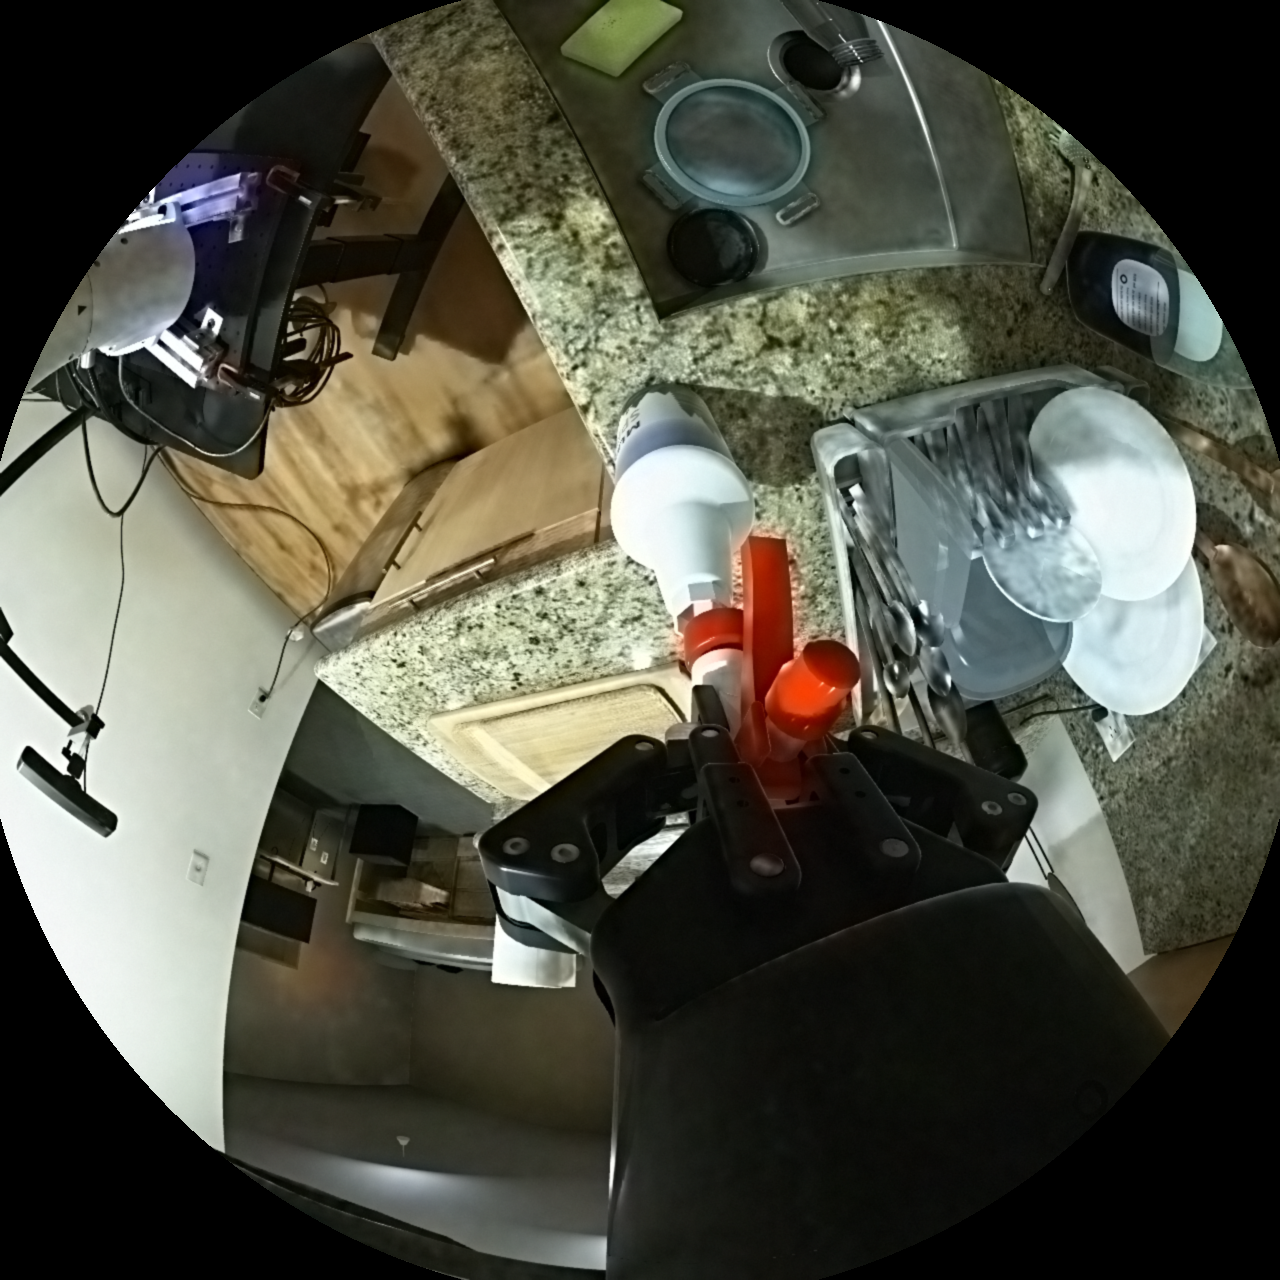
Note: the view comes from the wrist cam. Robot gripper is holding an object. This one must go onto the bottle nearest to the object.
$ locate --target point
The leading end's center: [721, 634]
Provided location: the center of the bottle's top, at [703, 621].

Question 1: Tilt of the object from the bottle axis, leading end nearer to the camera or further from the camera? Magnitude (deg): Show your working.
If it were straight, the object would be seen about 48° from end-on
It's seen about 50° from end-on
Its back end leans 50 - 48 = 2° further from the camera, so its leading end points nearer to the camera
Final answer: nearer, 2°

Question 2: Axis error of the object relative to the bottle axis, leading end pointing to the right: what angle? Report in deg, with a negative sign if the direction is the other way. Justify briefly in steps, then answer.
Leading end at [721, 634]
50 mm back along its center line: [734, 740]
If it were straight, that would be at [741, 736]
The difference has a component of 7.3 px to the left
At about 2.79 px/mm, that's 7.3 / 2.79 = 2.6 mm
Its back end leans asin(2.6 / 50) = 3° that way, so its leading end points to the right
Final answer: +3
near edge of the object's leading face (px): [717, 608]
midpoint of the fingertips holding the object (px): [729, 708]
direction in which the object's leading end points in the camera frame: [0.01, -0.77, 0.64]
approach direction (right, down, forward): [-0.03, -0.73, 0.68]
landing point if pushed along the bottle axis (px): [718, 618]
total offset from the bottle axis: 6.9 mm
